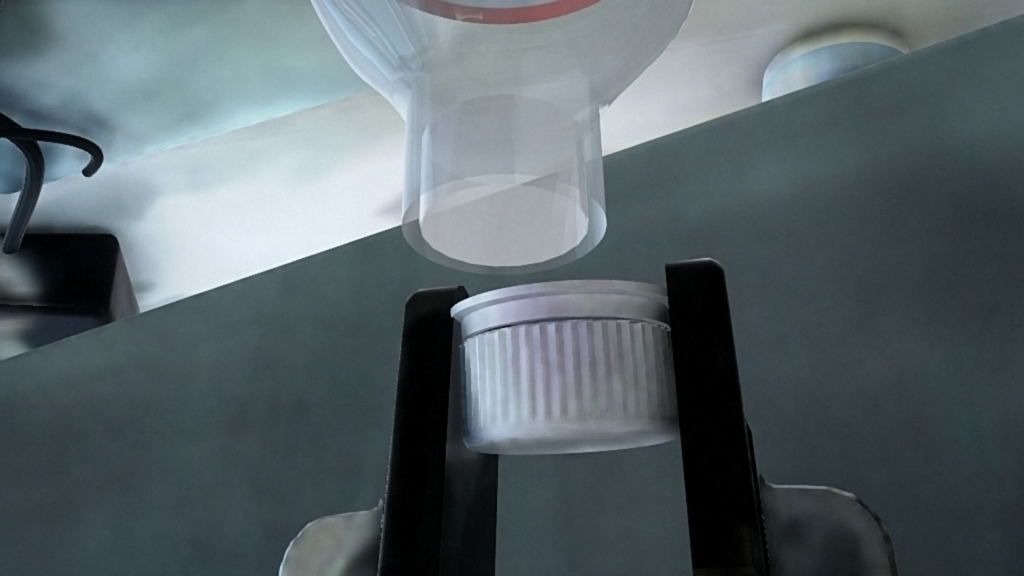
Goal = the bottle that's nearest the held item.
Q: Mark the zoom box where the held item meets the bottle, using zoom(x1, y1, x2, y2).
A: zoom(330, 10, 810, 490)
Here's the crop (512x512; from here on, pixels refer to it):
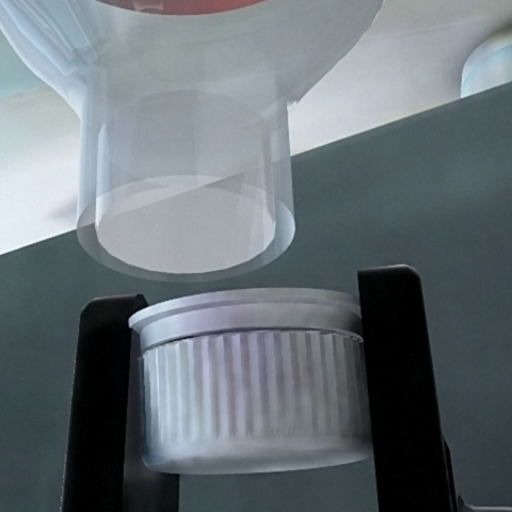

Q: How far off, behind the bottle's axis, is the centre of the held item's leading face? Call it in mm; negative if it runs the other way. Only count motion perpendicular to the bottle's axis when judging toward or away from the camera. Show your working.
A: Leading end at (249, 315), bottle at (185, 233)
Gap along the axis ≈ 14.3 mm
Pushed straight on, it lands at (244, 204)
Its miss has a component of 27.2 px toward the viewer
Scale that way ≈ 4.17 px/mm
Offset = 27.2 / 4.17 = 6.5 mm
=> -6.5

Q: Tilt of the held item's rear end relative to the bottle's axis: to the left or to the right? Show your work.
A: Leading end at (249, 315)
10 mm back along its center line: (255, 404)
If it were straight, that would be at (253, 399)
The difference has a component of 2.6 px to the right
At about 9.25 px/mm, that's 2.6 / 9.25 = 0.3 mm
Its rear end leans asin(0.3 / 10) = 2° that way, so its leading end points to the left
=> right

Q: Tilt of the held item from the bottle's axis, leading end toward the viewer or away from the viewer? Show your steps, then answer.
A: Leading end at (249, 315)
10 mm back along its center line: (255, 404)
If it were straight, that would be at (253, 399)
The difference has a component of 6.4 px away from the viewer
At about 3.19 px/mm, that's 6.4 / 3.19 = 2.0 mm
Its rear end leans asin(2.0 / 10) = 12° that way, so its leading end points toward the viewer
=> toward

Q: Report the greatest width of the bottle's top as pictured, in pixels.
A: 178 px

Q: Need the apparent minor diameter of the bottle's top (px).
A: 87 px

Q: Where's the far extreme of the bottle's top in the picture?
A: (189, 274)

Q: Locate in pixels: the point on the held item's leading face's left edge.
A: (127, 321)

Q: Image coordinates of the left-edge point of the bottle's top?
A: (95, 236)

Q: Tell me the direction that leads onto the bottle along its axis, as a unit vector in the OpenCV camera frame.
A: [-0.02, -0.90, 0.44]

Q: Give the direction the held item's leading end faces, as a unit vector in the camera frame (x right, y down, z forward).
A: [-0.05, -0.97, 0.25]
